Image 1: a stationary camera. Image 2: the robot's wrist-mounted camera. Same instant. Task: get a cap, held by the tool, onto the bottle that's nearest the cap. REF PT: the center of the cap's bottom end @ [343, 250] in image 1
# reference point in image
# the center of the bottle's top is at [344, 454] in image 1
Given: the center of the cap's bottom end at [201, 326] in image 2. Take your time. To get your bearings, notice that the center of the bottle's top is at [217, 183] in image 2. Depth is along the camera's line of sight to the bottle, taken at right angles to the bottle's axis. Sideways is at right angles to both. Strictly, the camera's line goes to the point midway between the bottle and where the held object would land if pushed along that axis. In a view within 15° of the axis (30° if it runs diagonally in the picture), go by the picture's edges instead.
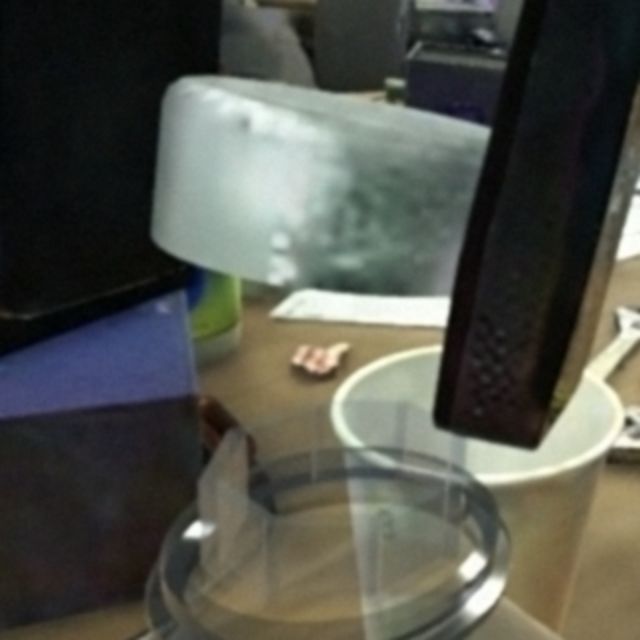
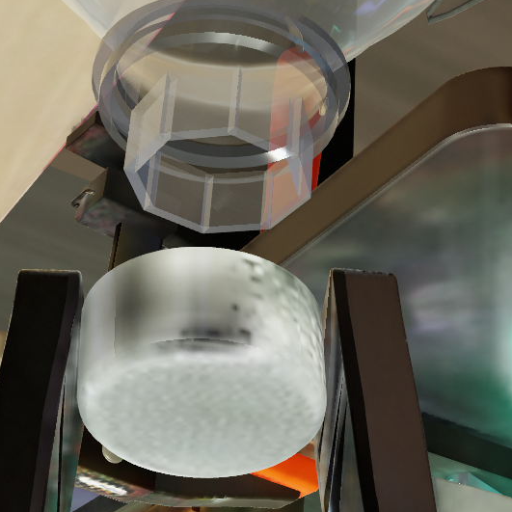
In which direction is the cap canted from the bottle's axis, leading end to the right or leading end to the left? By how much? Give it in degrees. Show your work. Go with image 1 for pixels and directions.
Leading end at [343, 250]
10 mm back along its center line: [362, 125]
If it were straight, that would be at [345, 125]
The difference has a component of 16.9 px to the right
At about 14.23 px/mm, that's 16.9 / 14.23 = 1.2 mm
Its back end leans asin(1.2 / 10) = 7° that way, so its leading end points to the left
So: Left, 7 degrees

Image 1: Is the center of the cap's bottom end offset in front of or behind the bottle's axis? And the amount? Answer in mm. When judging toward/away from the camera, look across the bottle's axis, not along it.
0.0 mm

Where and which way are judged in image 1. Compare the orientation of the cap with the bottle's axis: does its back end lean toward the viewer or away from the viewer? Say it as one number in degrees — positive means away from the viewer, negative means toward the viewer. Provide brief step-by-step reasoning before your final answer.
If it were straight, the cap would be seen about 71° from end-on
It's seen about 77° from end-on
Its back end leans 77 - 71 = 6° away from the viewer, so its leading end points toward the viewer
So: +6
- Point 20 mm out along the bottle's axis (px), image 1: [348, 231]
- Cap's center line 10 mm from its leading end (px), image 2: [200, 405]
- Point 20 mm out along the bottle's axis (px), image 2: [202, 339]
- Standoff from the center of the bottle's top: 18.4 mm
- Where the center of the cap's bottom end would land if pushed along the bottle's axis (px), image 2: [214, 184]
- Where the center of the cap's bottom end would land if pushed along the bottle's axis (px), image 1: [340, 455]
